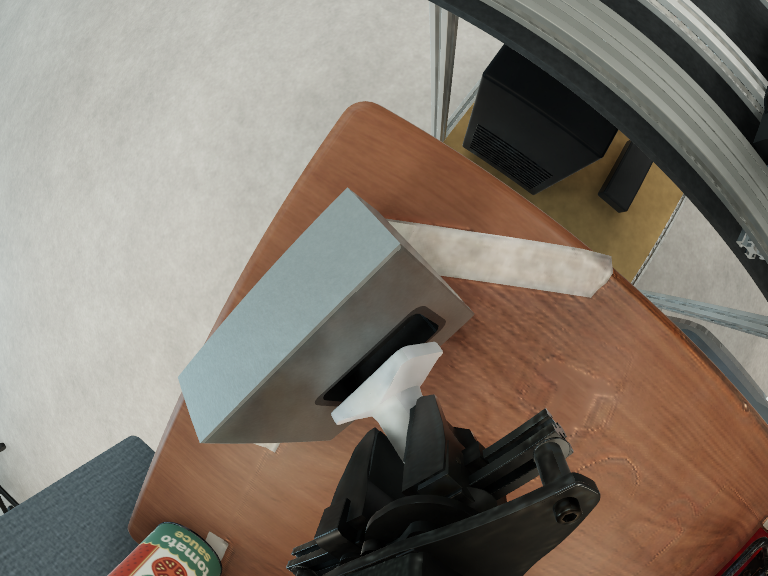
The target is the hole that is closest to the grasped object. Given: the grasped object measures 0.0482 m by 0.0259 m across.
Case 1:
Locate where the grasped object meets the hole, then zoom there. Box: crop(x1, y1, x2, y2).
crop(240, 200, 500, 460)
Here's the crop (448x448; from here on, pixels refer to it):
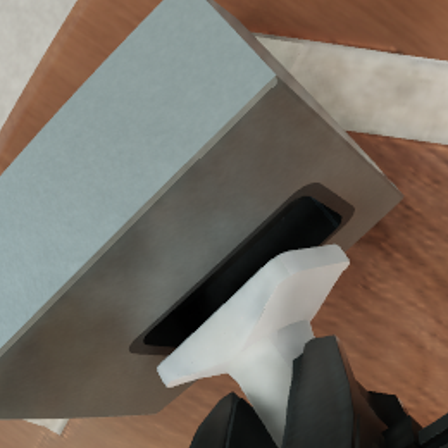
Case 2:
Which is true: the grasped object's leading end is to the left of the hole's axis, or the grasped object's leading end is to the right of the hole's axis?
left
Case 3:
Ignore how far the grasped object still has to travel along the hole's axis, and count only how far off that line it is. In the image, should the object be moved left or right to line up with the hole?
Right
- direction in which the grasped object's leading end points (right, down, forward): [-0.51, -0.74, 0.44]
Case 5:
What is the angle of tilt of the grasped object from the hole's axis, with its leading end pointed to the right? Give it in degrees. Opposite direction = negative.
2.8
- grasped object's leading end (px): [244, 309]
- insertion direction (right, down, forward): [-0.53, -0.67, 0.52]
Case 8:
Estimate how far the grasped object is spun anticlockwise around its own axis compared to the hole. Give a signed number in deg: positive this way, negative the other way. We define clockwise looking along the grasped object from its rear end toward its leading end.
17.2
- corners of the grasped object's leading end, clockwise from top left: [148, 372], [277, 250], [344, 240], [220, 352]
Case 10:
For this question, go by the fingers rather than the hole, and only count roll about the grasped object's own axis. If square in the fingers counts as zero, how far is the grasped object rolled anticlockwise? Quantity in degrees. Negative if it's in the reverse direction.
12.3
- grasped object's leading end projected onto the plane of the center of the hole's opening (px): [231, 290]
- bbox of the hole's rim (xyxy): [135, 191, 347, 349]
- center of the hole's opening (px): [245, 280]
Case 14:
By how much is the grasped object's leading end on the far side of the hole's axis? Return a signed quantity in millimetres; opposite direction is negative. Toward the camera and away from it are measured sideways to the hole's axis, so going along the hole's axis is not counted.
0.4
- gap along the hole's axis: 5.6 mm
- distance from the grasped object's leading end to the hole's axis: 4.0 mm
